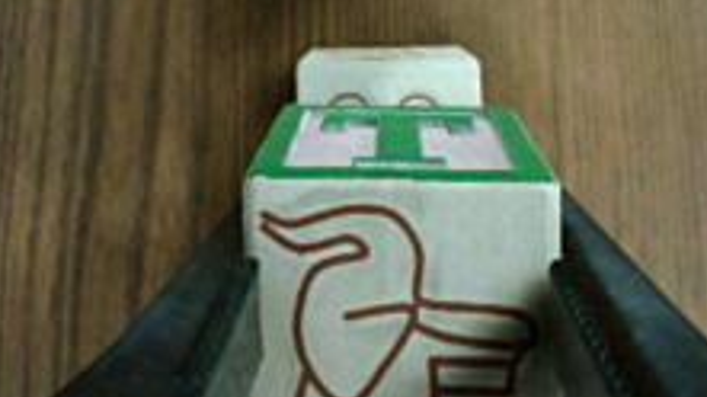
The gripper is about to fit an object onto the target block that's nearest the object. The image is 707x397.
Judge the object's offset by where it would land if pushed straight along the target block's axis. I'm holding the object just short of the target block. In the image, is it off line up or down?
down

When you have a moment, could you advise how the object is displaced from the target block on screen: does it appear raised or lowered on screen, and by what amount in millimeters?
Lowered, 2.8 mm

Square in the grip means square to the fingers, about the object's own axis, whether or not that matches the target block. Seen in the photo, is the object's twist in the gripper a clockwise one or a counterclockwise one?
It's a clockwise twist.

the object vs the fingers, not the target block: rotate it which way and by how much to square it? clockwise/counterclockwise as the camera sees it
counterclockwise, 1.7°

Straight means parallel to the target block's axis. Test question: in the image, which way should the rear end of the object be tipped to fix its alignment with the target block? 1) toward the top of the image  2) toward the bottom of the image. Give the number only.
1

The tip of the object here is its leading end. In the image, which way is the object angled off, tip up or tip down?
Tip up

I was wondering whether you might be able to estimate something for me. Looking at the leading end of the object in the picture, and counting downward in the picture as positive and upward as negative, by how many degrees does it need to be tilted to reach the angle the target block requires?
+4.6°

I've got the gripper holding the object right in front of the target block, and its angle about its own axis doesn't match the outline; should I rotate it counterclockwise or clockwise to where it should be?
Rotate it 1.9° counterclockwise.
